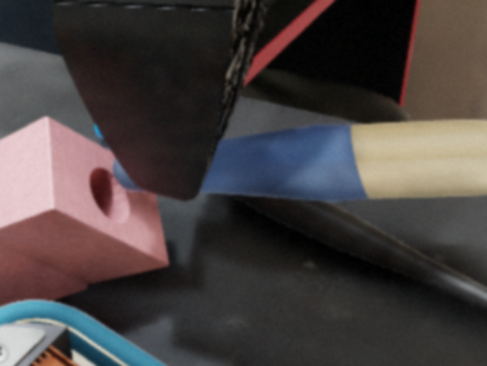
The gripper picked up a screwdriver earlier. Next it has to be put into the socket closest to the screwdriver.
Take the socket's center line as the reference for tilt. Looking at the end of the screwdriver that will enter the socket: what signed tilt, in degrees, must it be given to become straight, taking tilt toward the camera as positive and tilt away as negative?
-7°

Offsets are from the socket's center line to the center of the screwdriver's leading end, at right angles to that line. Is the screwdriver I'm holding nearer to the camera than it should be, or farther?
It's farther than it should be.

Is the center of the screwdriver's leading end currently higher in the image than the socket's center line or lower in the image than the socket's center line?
Higher

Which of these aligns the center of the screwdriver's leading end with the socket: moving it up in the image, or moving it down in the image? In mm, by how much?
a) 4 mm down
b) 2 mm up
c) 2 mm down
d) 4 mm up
a

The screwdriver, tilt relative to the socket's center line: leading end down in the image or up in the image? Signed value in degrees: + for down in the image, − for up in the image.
-18

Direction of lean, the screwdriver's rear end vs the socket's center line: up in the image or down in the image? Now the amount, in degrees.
Down, 18°

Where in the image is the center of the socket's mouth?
(109, 194)

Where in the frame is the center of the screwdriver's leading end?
(116, 170)

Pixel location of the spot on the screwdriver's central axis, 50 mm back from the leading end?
(404, 159)

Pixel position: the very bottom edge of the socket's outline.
(123, 222)

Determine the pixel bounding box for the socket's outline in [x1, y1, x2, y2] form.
[89, 167, 129, 223]

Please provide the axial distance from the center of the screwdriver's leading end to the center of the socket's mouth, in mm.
2 mm

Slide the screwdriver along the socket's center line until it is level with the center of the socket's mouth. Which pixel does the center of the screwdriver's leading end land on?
(111, 172)
